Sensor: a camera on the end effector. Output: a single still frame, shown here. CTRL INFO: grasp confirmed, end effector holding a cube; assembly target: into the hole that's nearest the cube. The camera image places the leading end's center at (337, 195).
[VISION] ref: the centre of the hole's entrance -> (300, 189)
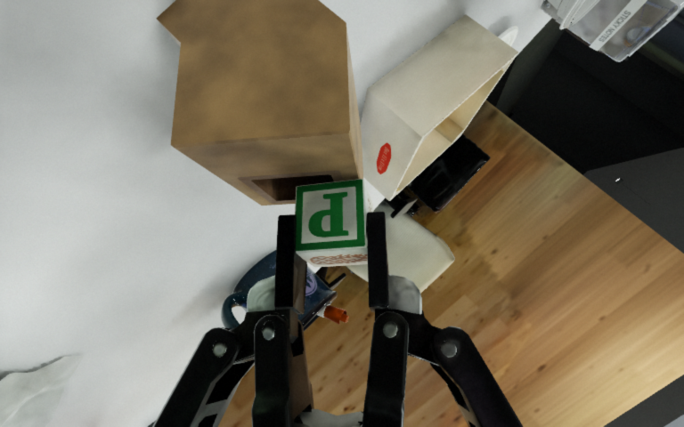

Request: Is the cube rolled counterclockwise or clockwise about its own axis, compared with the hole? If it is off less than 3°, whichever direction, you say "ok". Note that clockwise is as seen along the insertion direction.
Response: counterclockwise

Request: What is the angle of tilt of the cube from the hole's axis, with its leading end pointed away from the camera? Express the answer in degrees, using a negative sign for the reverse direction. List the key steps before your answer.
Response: If it were straight, the cube would be seen about 74° from end-on
It's seen about 65° from end-on
Its rear end leans 74 - 65 = 9° closer to the camera, so its leading end points farther from the camera
Answer: +9

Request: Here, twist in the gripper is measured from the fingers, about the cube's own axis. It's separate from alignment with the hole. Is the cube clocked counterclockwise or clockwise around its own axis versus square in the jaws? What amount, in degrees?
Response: 5° counterclockwise

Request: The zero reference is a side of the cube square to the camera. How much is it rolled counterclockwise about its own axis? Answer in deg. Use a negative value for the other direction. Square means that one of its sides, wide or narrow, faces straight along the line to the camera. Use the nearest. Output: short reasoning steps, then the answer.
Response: Across its leading end, its midline runs from (306, 198) to (369, 192)
Square to the camera, that would run from (304, 195) to (369, 195)
So it's rolled about 13° counterclockwise
Answer: +13

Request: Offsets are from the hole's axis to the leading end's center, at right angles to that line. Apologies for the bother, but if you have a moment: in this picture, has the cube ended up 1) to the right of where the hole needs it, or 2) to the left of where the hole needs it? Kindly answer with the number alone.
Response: 1

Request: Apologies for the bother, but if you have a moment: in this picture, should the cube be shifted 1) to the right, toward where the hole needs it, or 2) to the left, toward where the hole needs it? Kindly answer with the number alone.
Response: 2

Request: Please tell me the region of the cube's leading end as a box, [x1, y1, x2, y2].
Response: [295, 177, 373, 210]

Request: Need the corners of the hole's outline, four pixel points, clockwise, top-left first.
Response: (250, 180), (330, 174), (341, 197), (276, 201)

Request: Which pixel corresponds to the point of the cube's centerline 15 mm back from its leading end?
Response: (337, 226)

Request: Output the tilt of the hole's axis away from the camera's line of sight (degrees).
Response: 73

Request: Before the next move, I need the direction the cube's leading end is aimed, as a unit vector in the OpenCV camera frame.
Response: [-0.01, -0.93, 0.37]

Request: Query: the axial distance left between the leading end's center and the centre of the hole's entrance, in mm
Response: 2.7

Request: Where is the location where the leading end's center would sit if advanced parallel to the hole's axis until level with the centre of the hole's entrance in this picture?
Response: (337, 190)
